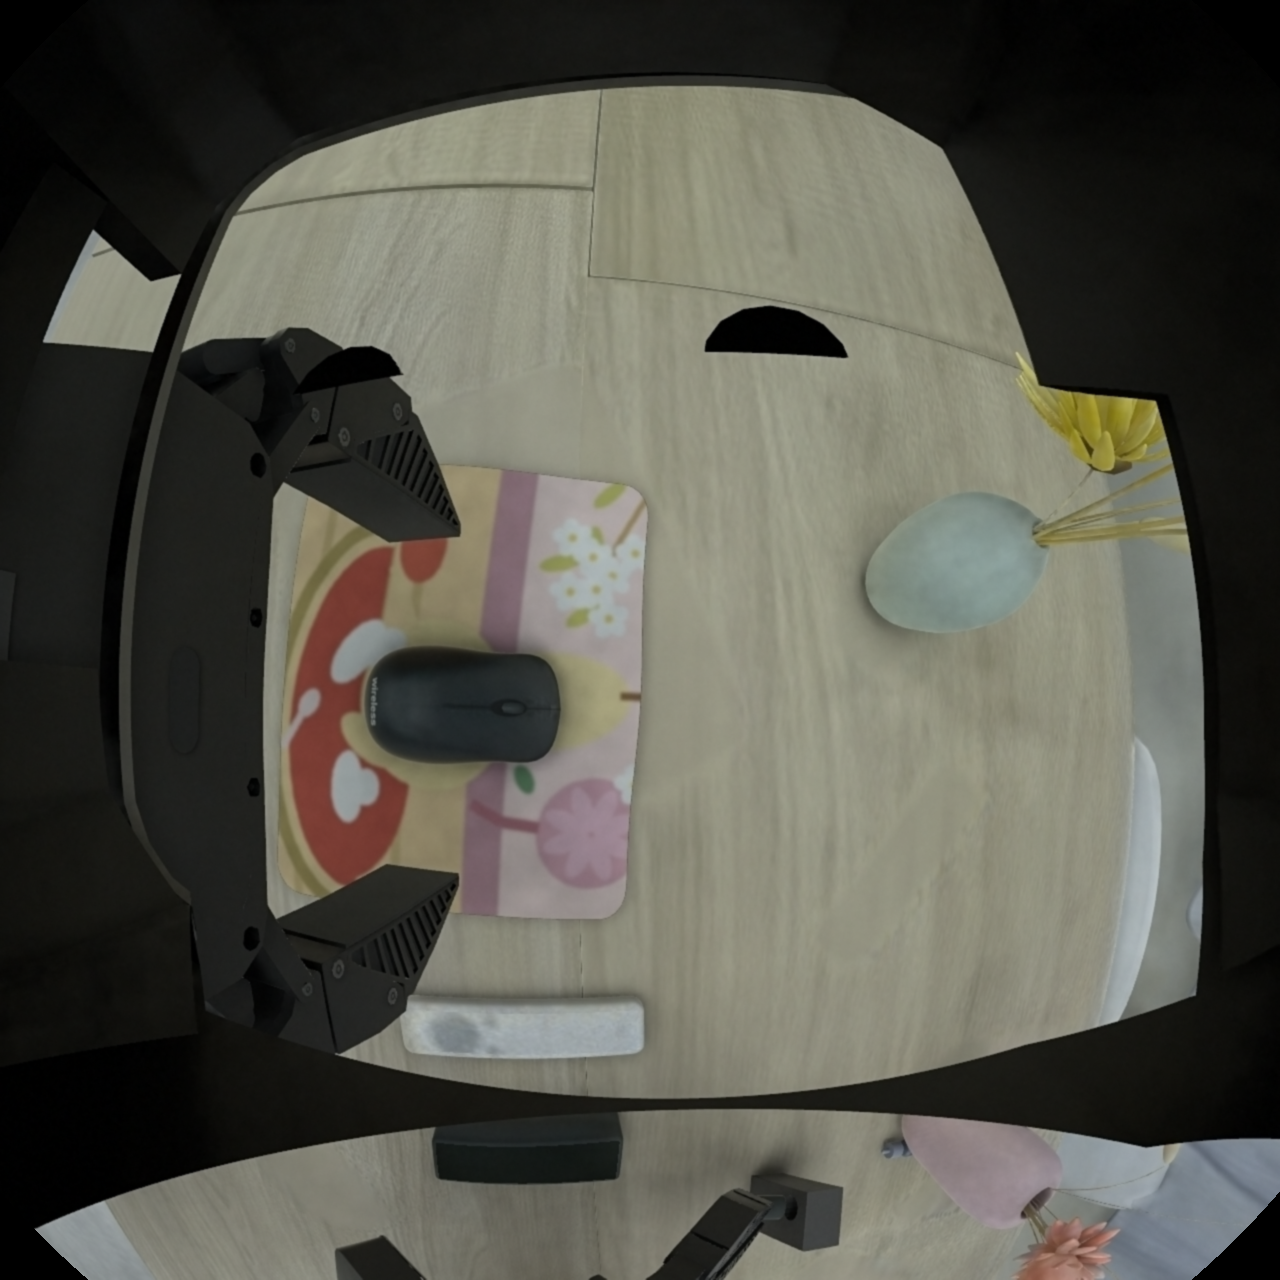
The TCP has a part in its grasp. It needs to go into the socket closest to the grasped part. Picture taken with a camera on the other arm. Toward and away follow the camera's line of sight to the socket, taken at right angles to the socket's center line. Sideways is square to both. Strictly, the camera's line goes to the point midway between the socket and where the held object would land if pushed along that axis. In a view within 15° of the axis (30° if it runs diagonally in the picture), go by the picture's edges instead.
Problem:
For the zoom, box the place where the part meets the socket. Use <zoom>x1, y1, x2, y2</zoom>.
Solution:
<zoom>740, 1170, 840, 1270</zoom>
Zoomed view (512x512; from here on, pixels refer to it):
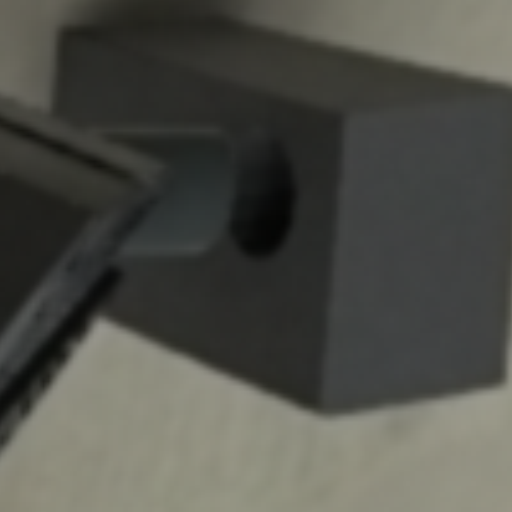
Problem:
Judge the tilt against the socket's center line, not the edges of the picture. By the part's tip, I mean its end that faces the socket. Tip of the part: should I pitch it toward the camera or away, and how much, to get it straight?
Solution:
Away, 9°
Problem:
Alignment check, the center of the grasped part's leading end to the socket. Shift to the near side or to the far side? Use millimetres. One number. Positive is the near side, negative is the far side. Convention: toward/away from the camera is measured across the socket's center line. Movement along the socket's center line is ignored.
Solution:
-2
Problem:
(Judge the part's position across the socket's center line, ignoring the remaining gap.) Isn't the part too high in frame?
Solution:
Yes
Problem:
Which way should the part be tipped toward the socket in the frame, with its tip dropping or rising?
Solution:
rising
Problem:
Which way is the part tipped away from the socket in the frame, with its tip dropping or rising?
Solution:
dropping
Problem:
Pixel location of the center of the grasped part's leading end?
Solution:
(215, 190)
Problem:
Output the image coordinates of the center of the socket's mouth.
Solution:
(258, 194)
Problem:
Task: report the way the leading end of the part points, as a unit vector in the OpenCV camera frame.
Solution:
[0.98, 0.20, -0.09]
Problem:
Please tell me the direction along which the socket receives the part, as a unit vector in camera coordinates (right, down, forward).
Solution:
[0.96, 0.24, 0.13]
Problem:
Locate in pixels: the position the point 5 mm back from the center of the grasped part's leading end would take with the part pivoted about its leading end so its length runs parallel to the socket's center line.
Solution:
(180, 194)
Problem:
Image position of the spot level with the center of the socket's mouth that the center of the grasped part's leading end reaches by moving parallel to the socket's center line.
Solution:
(266, 184)
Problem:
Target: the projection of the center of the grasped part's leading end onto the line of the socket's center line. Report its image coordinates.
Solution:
(207, 200)
